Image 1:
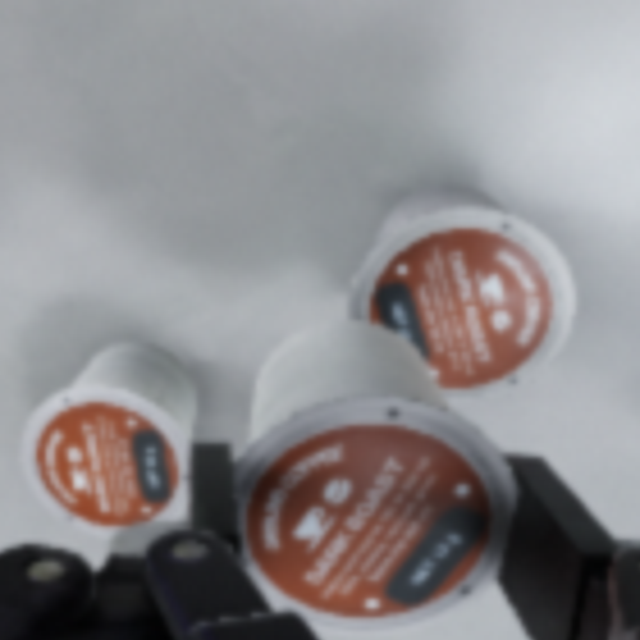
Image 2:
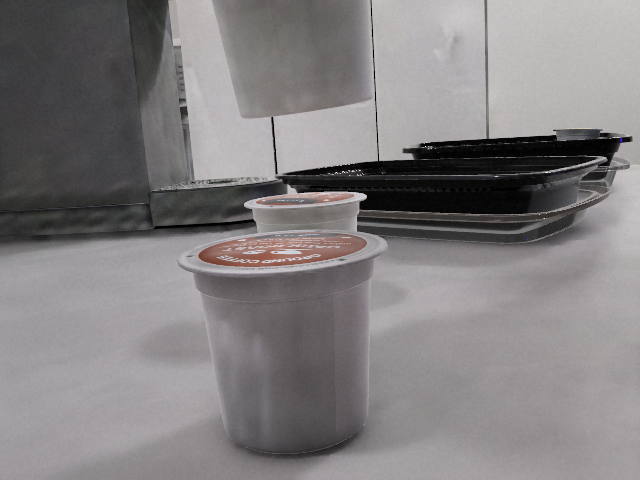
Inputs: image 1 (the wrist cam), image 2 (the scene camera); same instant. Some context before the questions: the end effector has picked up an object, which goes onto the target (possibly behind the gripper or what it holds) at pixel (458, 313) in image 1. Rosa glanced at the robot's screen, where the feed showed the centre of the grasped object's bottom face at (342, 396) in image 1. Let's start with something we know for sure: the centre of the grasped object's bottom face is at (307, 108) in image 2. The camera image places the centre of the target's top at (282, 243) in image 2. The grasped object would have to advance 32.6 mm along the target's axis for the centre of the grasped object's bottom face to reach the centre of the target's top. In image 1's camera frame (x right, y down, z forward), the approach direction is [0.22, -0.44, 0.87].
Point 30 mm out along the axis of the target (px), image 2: (273, 118)
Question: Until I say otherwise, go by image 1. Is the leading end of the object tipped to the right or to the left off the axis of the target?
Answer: Left
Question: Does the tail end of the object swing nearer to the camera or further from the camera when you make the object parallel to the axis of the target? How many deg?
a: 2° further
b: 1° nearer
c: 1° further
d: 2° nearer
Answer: d
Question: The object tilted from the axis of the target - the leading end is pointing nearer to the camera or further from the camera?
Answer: Nearer
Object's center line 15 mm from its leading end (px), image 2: (299, 52)
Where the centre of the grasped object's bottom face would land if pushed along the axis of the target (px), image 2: (315, 225)
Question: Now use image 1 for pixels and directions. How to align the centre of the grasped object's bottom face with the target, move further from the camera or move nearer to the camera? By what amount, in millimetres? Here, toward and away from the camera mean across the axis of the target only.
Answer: 2.8 mm nearer
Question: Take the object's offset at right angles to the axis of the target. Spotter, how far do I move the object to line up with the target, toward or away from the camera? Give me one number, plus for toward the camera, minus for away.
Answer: +2.8 mm
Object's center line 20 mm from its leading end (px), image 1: (351, 447)
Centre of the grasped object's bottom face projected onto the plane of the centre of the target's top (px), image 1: (345, 334)
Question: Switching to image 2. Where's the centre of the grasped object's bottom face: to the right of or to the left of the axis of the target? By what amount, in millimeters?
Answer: 8.9 mm right
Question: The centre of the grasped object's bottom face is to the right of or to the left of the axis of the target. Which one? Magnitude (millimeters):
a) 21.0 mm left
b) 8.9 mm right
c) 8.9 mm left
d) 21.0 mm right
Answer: b
